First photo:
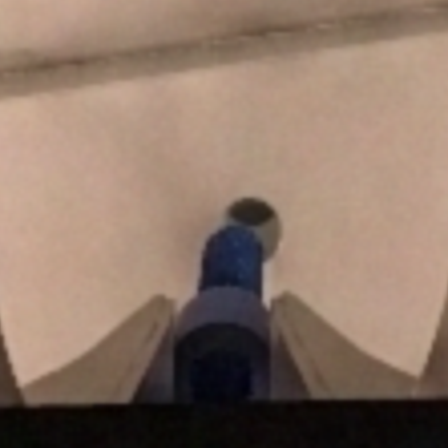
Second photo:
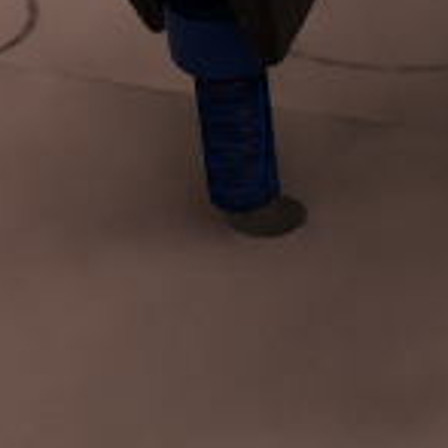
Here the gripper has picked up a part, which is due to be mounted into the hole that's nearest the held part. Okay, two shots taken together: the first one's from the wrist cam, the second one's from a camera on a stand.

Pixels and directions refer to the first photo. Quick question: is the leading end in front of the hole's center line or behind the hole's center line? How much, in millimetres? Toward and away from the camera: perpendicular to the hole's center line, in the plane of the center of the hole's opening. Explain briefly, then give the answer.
The first photo: leading end at (233, 254), hole at (249, 232)
The second photo: leading end at (244, 191), hole at (266, 214)
Let g be the gap along the axis, d the offset away from the first photo's camera, and s the offset to the right in the first photo
s ≈ -1.8 mm
In the first photo it looks 2.7 mm out along the axis: 0.36 g + 0.93 d + 0.01 s = 2.7
In the second photo it looks 2.9 mm out along the axis: 0.84 g - 0.44 d - 0.32 s = 2.9
Solving: g = 3.6 mm, d = 1.5 mm
Answer: 1.5 mm behind

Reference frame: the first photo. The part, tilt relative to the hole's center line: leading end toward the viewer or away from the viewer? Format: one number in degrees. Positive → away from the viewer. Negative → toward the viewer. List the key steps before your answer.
If it were straight, the part would be seen about 22° from end-on
It's seen about 26° from end-on
Its back end leans 26 - 22 = 4° away from the viewer, so its leading end points toward the viewer
Answer: -4
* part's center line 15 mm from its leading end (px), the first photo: (226, 314)
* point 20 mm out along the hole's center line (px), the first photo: (243, 297)
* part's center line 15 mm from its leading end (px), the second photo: (230, 85)
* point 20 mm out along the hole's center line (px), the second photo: (257, 67)
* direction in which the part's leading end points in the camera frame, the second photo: [0.11, 0.80, 0.59]
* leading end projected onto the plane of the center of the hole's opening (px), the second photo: (245, 217)
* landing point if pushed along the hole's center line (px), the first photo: (234, 243)

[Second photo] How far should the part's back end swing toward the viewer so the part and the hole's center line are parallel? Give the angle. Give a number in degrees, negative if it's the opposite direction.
-4

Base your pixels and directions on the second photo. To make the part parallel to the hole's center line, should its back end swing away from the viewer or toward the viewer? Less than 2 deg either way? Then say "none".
away
